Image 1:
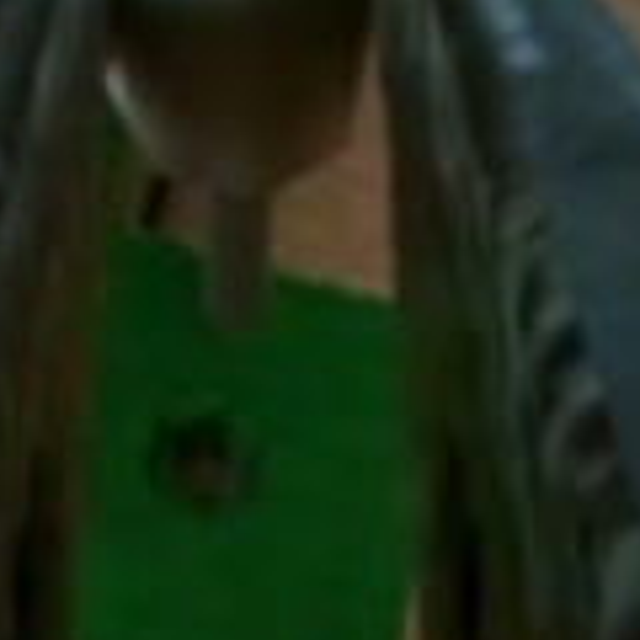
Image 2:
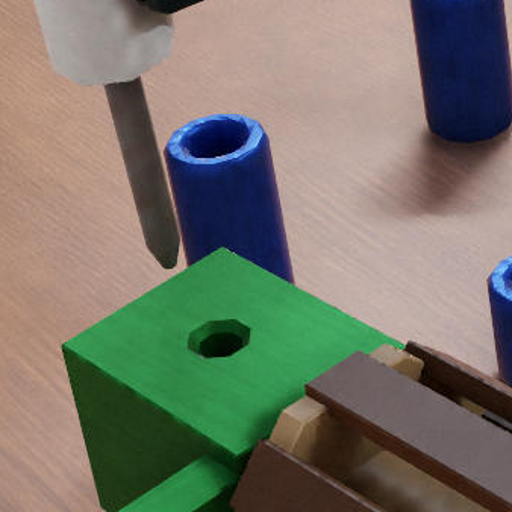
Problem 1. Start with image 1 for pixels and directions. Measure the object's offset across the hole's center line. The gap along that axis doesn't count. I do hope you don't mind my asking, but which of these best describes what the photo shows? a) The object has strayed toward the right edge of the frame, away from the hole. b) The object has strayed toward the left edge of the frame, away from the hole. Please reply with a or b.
a
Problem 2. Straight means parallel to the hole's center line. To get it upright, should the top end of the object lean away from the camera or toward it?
toward
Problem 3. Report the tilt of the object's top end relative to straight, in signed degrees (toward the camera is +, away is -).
-3.4°
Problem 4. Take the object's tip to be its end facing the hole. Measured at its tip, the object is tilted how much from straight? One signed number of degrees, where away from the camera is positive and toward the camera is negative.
-3.4°
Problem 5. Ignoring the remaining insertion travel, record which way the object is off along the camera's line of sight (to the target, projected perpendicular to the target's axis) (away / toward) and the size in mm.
Away, 3.8 mm
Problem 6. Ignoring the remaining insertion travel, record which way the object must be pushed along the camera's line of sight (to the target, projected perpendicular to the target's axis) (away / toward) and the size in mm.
Toward, 3.8 mm
